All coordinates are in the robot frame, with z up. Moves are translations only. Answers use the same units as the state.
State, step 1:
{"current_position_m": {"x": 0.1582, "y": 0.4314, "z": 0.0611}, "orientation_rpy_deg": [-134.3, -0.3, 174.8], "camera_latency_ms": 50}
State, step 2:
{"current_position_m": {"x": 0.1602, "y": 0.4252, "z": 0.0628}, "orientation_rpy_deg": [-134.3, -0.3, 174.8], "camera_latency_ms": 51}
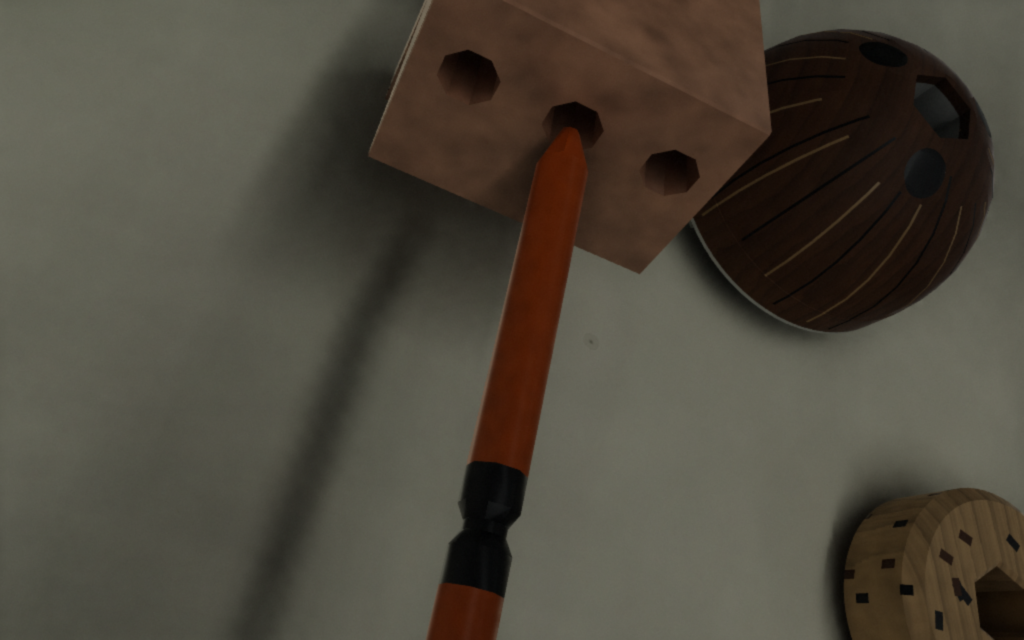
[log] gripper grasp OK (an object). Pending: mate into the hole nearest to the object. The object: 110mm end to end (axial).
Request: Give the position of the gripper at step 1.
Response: {"x": 0.1582, "y": 0.4314, "z": 0.0611}

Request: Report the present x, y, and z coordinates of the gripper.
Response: {"x": 0.1602, "y": 0.4252, "z": 0.0628}
